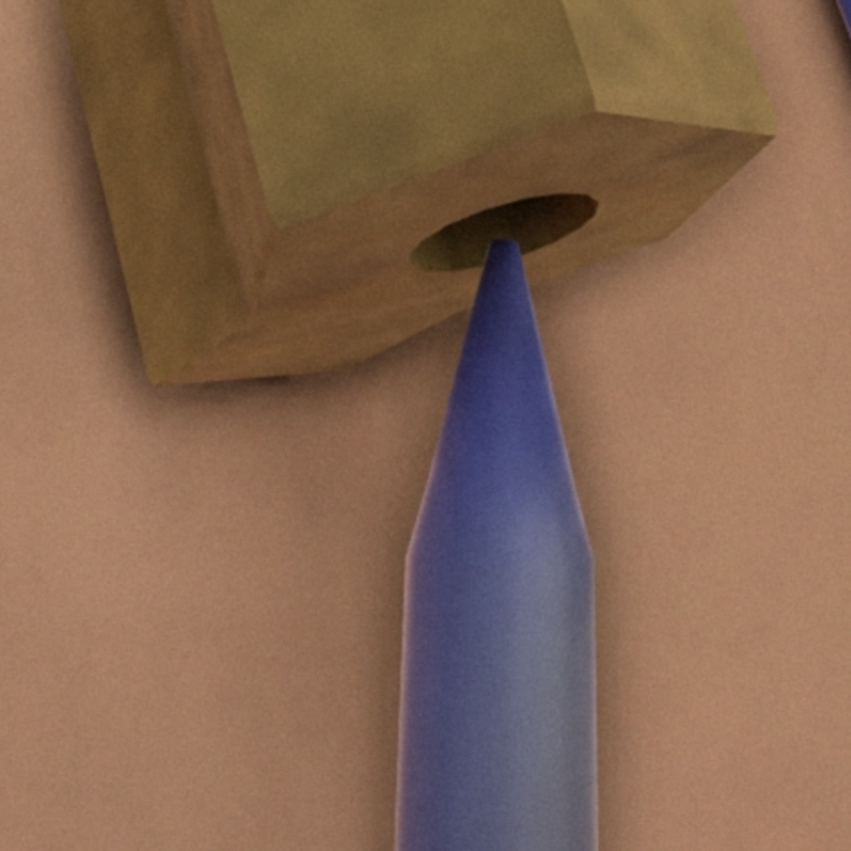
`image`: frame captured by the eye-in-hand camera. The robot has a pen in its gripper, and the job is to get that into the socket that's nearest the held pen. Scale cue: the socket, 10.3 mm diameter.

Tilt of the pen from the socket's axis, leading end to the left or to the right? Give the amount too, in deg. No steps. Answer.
17.4° right

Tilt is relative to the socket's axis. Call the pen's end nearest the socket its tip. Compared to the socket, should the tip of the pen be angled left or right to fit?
Left.

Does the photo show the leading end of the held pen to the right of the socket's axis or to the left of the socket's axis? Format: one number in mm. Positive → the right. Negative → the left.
-0.1

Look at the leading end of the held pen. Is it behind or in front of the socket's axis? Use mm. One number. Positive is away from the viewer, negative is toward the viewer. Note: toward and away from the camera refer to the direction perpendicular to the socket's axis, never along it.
-1.8

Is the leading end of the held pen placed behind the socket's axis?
No

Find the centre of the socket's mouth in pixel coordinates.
x=504, y=234

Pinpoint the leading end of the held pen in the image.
x=503, y=242

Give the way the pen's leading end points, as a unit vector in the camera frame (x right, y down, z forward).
[0.01, -0.98, 0.20]

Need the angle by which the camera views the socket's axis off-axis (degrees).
74.1

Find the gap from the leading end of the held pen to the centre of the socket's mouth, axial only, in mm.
0.9

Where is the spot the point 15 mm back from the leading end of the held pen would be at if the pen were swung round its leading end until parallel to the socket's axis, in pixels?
x=591, y=527

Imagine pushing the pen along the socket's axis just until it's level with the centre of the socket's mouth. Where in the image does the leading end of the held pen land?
x=498, y=226
